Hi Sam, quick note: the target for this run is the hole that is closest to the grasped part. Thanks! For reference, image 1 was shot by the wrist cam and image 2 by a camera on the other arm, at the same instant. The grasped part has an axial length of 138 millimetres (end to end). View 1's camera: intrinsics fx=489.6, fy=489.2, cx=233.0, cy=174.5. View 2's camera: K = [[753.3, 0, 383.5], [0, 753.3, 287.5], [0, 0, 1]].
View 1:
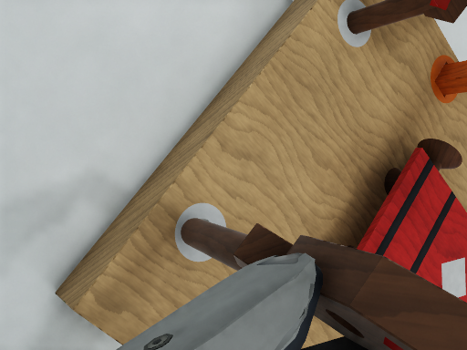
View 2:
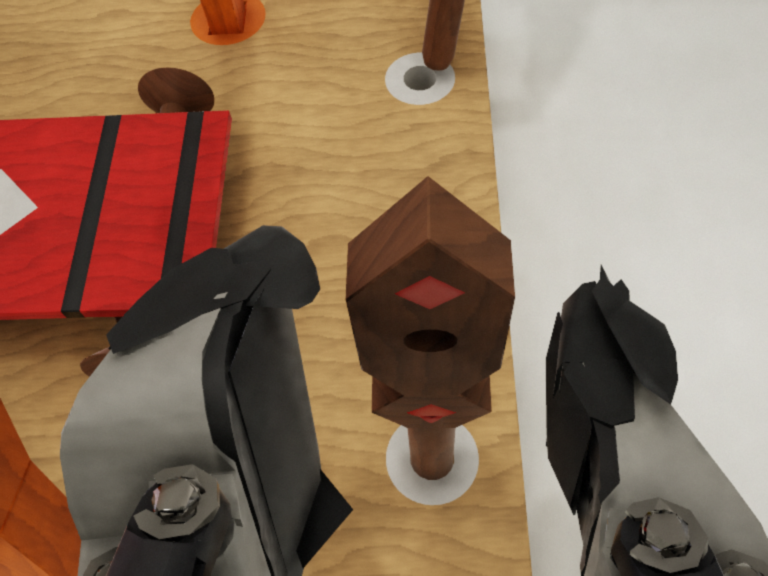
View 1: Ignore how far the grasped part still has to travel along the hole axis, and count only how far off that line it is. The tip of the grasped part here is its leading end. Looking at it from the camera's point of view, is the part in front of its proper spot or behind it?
front
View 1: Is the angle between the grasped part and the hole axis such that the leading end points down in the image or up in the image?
Up
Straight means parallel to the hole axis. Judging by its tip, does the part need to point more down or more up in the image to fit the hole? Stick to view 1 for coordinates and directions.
down
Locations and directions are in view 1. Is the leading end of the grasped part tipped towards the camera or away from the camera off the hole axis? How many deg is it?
Away, 10°
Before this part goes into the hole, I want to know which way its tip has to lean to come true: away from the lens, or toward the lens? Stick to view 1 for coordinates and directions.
Toward the lens
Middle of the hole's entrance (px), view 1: (201, 232)
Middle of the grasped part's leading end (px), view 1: (191, 230)
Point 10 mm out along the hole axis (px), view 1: (213, 235)
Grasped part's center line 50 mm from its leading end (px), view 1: (240, 251)
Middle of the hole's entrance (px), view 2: (420, 78)
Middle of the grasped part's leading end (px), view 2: (436, 62)
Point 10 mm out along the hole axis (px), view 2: (419, 56)
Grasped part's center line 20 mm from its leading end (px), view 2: (445, 11)
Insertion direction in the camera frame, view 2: [0.06, 0.48, 0.88]
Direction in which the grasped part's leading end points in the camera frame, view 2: [-0.08, 0.58, 0.81]
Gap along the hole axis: 3 mm
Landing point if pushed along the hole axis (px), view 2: (436, 70)
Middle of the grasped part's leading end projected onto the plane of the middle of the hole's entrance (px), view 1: (187, 229)
